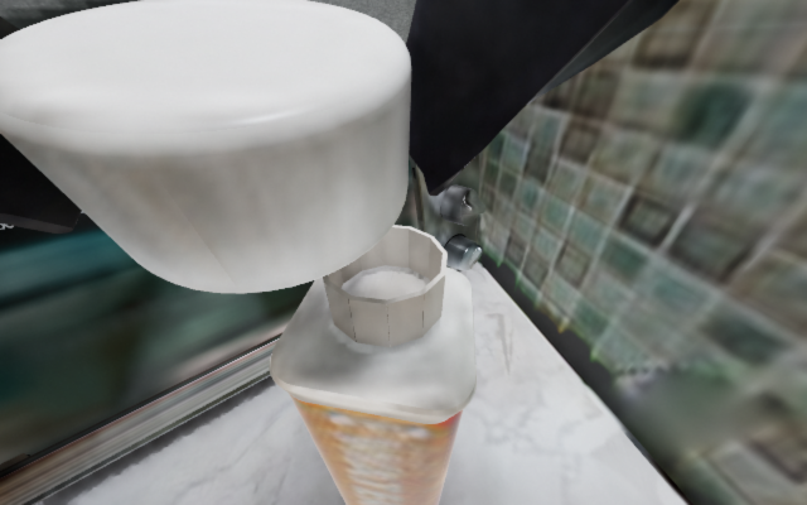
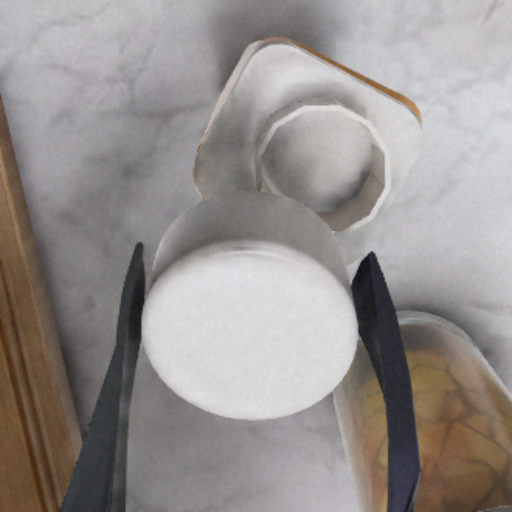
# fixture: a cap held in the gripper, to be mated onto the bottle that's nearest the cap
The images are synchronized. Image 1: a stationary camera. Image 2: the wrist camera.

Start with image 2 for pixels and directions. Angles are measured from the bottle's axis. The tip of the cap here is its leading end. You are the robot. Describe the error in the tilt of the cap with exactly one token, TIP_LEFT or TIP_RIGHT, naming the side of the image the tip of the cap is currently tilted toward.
TIP_RIGHT
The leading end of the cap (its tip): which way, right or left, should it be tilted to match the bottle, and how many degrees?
Left, 4°
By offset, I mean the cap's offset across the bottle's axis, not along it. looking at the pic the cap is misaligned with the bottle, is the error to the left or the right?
to the left
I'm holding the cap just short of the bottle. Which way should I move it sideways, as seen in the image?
Right.
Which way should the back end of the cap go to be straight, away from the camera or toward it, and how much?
Toward the camera, 15 degrees.
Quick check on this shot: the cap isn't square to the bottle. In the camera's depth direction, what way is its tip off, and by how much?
Toward the camera, 15°
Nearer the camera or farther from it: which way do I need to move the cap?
Nearer the camera.
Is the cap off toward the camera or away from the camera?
away from the camera
